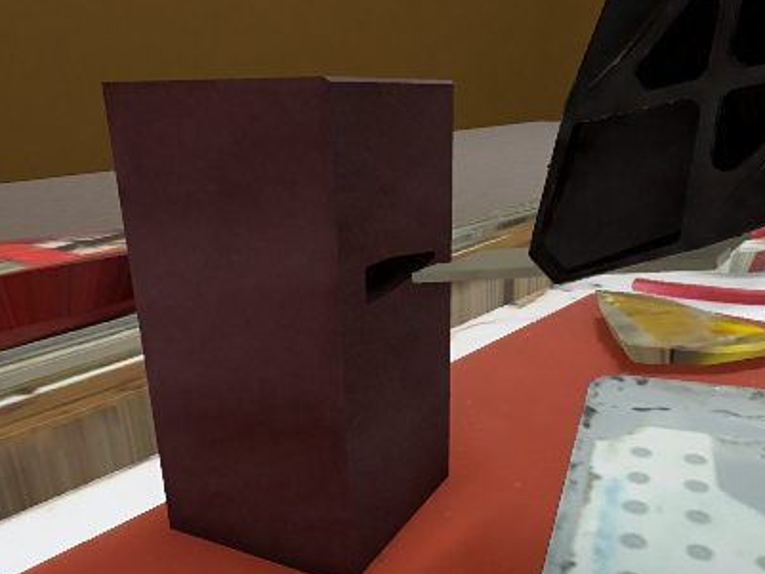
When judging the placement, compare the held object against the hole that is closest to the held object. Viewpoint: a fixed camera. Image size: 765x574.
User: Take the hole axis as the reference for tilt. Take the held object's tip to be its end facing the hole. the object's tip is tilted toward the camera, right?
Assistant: no

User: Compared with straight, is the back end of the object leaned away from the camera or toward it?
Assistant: Toward the camera

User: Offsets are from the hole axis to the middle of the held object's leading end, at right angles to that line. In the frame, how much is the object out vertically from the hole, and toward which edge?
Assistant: 1 mm, toward the top edge

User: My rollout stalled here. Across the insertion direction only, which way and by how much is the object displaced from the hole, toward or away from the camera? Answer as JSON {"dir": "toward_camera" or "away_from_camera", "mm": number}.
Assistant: {"dir": "toward_camera", "mm": 1}

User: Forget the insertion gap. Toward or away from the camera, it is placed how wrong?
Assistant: Too much toward the camera

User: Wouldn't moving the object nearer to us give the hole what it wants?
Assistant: No

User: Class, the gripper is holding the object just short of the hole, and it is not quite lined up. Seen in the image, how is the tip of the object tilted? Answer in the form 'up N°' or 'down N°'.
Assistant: down 7°

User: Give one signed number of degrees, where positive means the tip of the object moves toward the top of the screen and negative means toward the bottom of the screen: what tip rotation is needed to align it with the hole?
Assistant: 7
